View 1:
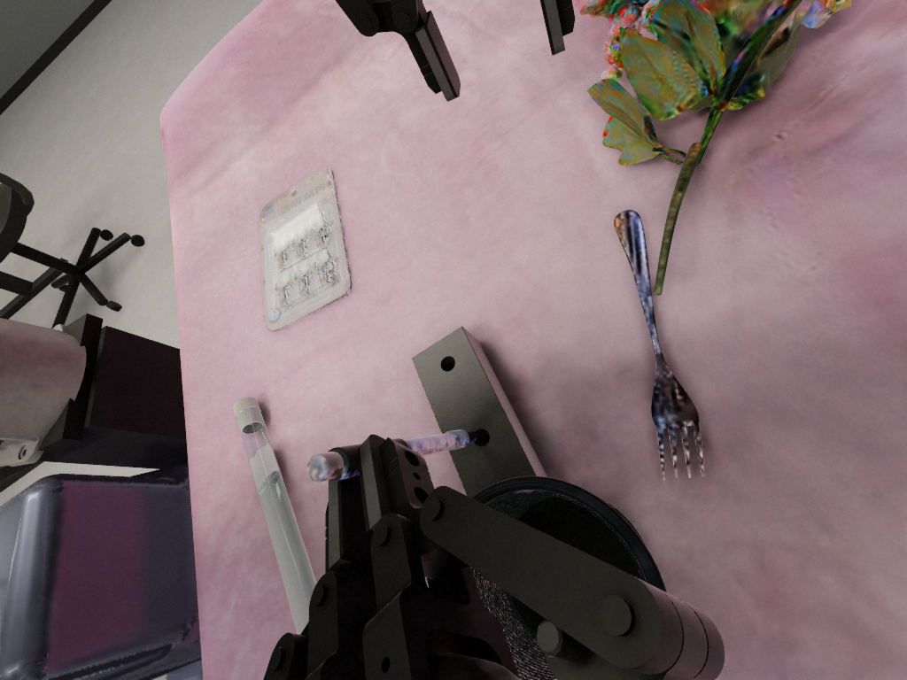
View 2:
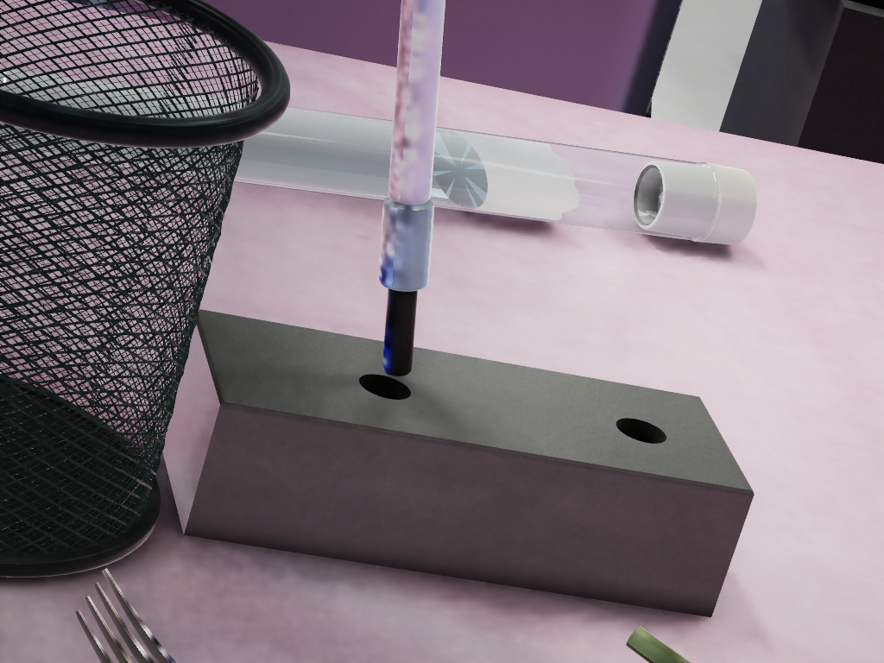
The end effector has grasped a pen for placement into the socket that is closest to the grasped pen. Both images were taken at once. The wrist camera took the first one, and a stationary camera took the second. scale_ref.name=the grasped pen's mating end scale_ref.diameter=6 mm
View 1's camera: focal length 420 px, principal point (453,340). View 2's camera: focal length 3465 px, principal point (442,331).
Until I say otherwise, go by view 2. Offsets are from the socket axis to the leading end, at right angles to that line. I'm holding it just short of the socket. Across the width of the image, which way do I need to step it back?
To the left.

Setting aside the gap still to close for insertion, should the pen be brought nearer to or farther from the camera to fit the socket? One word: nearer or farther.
nearer

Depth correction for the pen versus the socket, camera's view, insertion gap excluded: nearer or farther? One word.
nearer

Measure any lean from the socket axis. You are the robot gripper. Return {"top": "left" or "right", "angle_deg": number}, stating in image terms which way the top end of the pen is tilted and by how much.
{"top": "left", "angle_deg": 12}
